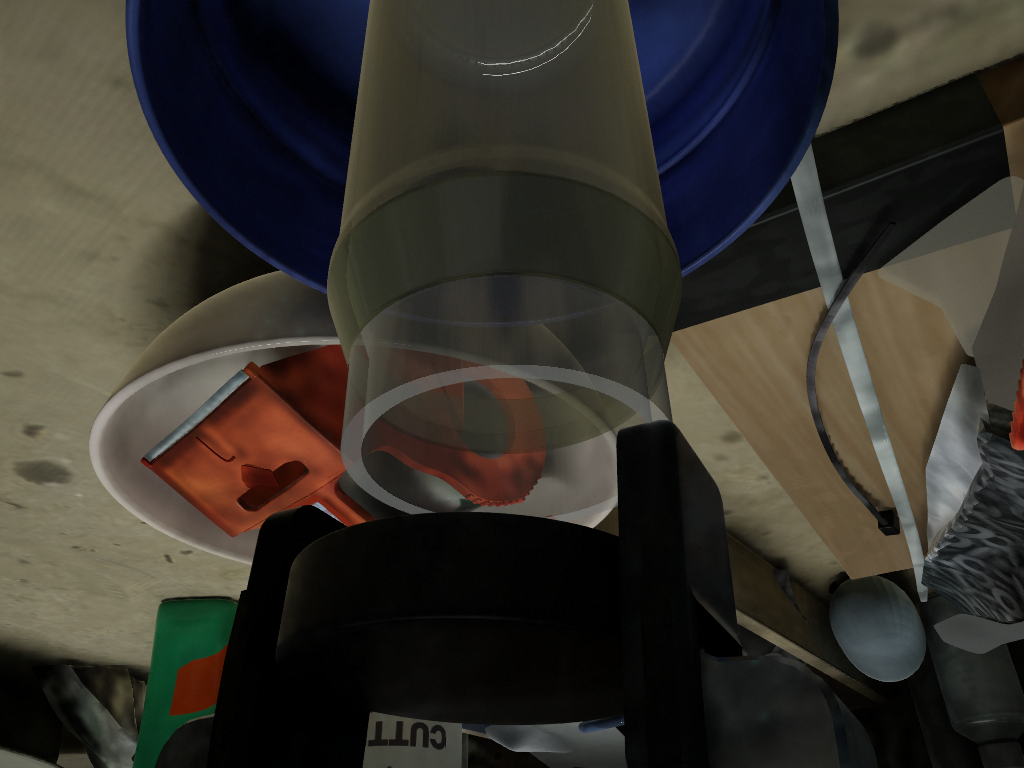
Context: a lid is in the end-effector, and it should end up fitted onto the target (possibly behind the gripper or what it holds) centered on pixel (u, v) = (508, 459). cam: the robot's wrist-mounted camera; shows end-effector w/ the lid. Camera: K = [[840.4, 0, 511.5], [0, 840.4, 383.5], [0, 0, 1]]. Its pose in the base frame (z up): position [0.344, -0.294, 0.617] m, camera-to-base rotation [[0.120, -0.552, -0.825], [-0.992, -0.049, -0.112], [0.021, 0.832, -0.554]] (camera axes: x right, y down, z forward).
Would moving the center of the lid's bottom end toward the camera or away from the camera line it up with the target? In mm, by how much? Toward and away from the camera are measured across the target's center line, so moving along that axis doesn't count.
Toward, 16 mm

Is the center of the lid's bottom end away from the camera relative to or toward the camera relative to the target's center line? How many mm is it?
Away, 16 mm

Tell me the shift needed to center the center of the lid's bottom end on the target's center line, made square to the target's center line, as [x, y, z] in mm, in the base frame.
[16.2, -1.3, 0.0]

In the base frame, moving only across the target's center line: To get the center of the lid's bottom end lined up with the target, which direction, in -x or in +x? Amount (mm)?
+x, 16 mm

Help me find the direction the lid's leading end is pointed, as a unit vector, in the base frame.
[0.01, -0.05, -1.00]

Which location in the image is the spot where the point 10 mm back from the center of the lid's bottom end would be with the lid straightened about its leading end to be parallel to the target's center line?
(485, 671)

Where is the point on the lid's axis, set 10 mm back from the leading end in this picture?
(481, 671)

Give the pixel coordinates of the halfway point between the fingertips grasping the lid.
(481, 479)

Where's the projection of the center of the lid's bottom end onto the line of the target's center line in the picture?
(510, 543)

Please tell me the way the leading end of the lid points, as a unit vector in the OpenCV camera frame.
[0.03, -0.83, 0.55]

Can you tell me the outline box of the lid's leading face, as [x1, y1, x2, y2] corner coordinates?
[290, 510, 680, 648]

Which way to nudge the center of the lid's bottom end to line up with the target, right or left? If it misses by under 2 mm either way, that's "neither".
Right

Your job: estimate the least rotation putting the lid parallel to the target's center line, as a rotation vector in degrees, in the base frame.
[3, 0, 0]

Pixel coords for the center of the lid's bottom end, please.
(485, 592)

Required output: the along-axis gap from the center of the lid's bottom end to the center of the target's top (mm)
11 mm
